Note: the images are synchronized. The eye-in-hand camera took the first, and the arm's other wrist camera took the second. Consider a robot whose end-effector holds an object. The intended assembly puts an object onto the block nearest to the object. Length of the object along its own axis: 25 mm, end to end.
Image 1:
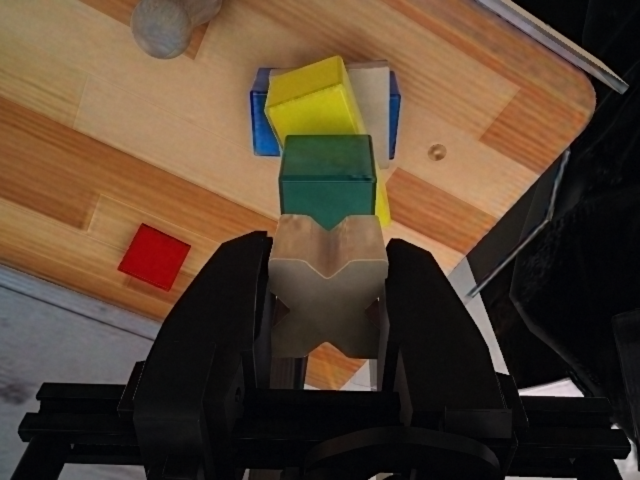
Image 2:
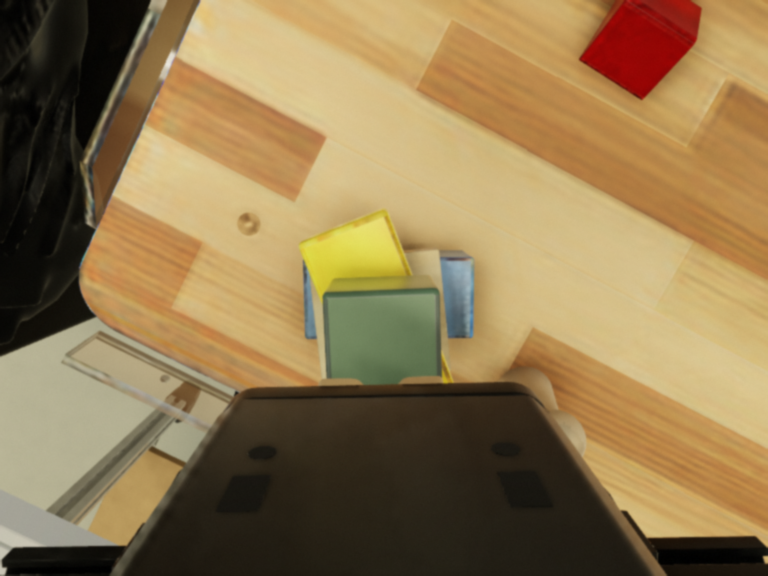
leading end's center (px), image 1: (328, 259)
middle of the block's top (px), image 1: (327, 218)
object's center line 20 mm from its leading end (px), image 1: (327, 299)
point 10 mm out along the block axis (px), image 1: (327, 237)
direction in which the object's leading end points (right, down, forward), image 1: [0.02, -0.41, 0.91]
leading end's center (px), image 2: (382, 429)
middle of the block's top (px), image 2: (383, 347)
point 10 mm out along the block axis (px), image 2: (382, 357)
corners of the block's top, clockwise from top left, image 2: (321, 292), (440, 288), (443, 400), (327, 405)
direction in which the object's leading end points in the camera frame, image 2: [-0.01, -0.36, 0.93]
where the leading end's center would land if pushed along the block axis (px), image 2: (382, 384)
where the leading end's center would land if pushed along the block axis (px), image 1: (328, 192)
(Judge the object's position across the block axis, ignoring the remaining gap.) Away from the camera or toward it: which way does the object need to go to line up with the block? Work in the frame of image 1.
away
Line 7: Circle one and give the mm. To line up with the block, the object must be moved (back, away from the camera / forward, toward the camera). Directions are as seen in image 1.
Back, away from the camera, 9.7 mm
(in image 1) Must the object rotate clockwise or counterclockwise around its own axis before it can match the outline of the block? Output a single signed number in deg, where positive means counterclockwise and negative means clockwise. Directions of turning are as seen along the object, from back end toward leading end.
1
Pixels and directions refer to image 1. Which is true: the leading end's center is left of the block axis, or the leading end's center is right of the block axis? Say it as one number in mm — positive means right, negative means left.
0.3
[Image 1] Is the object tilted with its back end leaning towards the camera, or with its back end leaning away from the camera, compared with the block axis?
towards
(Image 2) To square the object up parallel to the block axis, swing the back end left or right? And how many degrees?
left, 1°
